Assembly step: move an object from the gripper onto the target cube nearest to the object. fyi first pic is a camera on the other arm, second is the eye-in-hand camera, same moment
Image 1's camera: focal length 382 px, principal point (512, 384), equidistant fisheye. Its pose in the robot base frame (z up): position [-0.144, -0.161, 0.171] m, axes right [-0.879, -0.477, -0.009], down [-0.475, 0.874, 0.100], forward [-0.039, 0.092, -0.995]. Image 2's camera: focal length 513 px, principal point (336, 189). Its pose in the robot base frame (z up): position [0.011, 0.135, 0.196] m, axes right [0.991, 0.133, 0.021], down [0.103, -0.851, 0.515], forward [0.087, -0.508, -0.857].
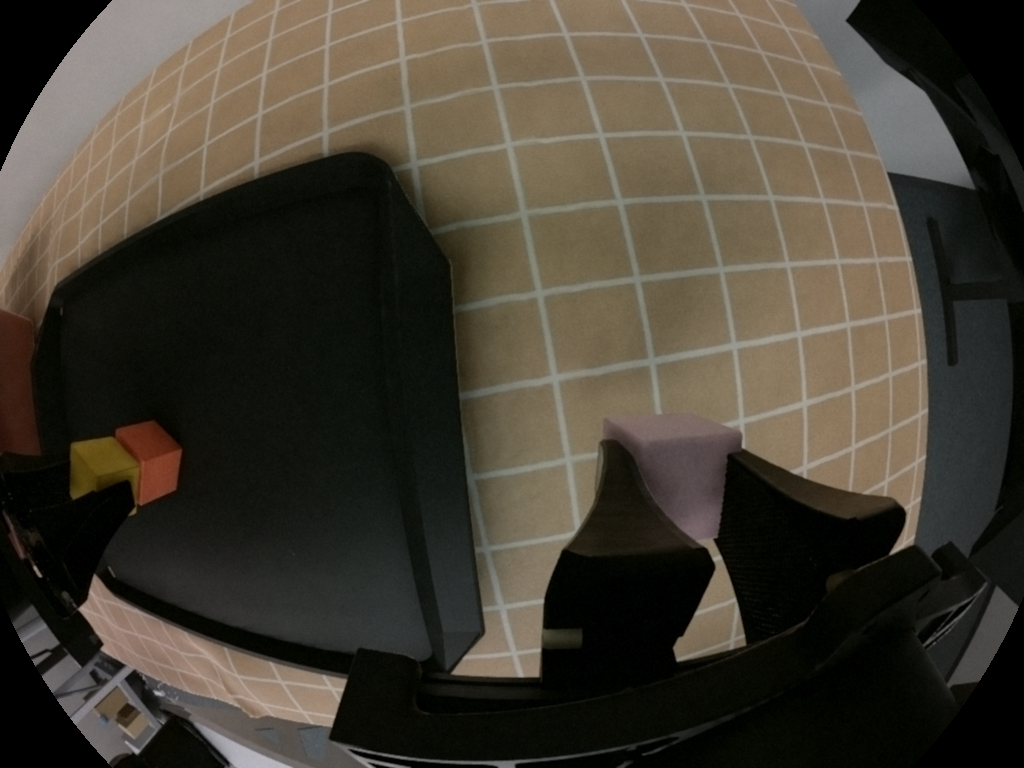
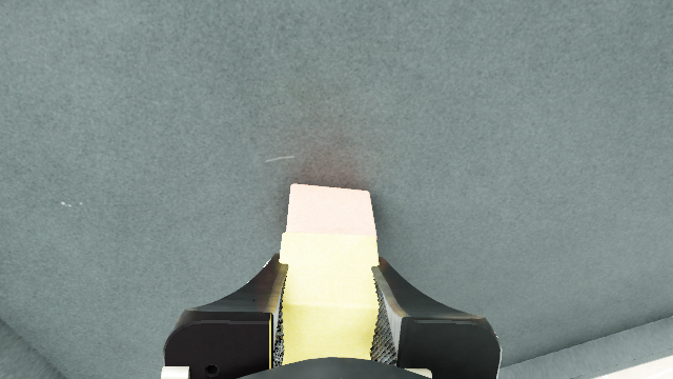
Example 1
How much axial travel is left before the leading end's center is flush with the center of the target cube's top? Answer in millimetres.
3 mm
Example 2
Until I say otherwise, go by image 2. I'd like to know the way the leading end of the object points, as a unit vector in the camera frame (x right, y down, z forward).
[-0.01, -0.60, 0.80]
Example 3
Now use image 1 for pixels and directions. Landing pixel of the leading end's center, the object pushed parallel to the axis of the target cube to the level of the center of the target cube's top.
(126, 473)
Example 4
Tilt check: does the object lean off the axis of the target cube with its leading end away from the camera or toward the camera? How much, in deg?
Away, 4 deg
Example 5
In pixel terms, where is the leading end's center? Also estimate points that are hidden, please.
(123, 474)
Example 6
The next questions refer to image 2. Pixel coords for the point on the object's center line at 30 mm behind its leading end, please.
(326, 328)
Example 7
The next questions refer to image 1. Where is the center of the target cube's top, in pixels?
(126, 467)
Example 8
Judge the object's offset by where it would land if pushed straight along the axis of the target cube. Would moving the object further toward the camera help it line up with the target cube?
Yes
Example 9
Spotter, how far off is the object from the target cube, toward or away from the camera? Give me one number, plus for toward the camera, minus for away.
-2 mm
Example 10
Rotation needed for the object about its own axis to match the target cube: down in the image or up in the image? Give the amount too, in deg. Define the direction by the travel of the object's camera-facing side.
Down, 4 deg
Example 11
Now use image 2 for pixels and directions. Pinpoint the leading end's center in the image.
(326, 265)
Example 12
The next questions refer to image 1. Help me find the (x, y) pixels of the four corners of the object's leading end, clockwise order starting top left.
(112, 435), (141, 464), (137, 513), (108, 483)
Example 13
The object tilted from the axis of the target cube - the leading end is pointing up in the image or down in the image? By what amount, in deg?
Down, 4 deg
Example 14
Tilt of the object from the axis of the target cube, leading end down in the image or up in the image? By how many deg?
Down, 4 deg
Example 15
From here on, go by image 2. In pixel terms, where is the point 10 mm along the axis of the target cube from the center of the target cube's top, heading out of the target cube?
(327, 286)
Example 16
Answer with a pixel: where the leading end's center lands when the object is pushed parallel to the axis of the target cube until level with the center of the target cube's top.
(326, 261)
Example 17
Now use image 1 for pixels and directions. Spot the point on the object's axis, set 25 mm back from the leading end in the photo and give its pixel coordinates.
(93, 482)
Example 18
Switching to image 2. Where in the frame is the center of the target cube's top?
(327, 269)
